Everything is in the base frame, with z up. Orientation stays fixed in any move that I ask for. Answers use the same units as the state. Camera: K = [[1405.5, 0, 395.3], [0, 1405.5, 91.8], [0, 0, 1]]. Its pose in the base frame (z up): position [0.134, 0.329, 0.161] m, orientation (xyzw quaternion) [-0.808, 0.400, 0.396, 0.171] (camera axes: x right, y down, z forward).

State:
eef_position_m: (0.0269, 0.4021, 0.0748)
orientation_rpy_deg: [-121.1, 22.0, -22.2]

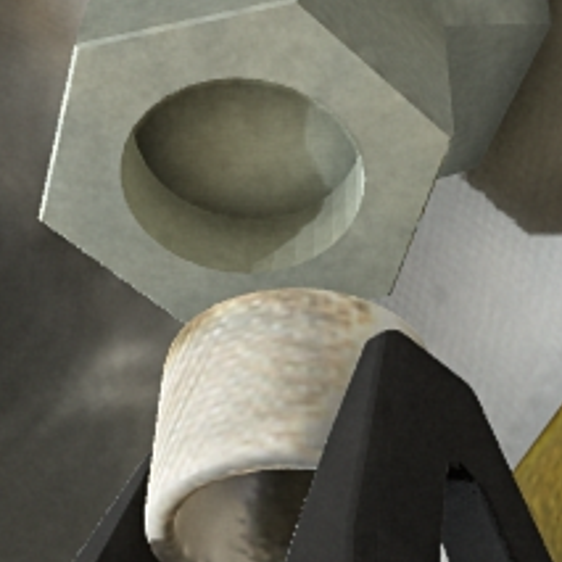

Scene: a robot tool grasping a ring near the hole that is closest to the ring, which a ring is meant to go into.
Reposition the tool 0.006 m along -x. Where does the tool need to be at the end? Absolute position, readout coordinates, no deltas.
(0.0209, 0.4021, 0.0748)
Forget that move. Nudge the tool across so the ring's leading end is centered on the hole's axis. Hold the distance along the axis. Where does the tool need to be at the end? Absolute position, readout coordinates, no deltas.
(0.0221, 0.4063, 0.0814)
